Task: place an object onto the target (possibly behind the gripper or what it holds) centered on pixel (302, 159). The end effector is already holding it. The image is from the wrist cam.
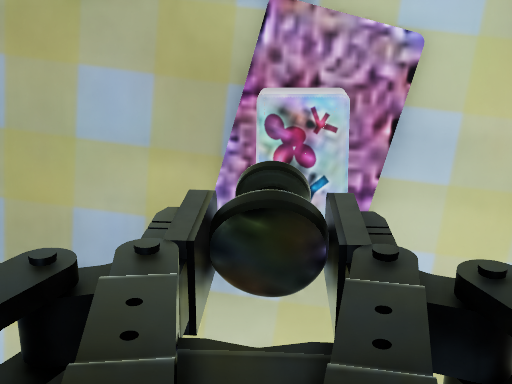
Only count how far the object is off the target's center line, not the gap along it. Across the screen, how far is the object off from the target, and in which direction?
8.3 mm to the left

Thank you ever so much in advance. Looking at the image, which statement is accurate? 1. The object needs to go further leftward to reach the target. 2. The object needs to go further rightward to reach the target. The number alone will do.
2

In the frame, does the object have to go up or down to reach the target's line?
It has to go up in the frame.

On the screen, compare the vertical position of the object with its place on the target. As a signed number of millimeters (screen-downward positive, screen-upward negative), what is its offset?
+2.1 mm

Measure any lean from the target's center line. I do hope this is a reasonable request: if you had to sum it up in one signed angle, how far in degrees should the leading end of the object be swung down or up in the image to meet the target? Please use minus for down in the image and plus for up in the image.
-19°

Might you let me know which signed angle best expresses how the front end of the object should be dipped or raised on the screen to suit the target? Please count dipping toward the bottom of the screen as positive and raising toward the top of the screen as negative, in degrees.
+19°
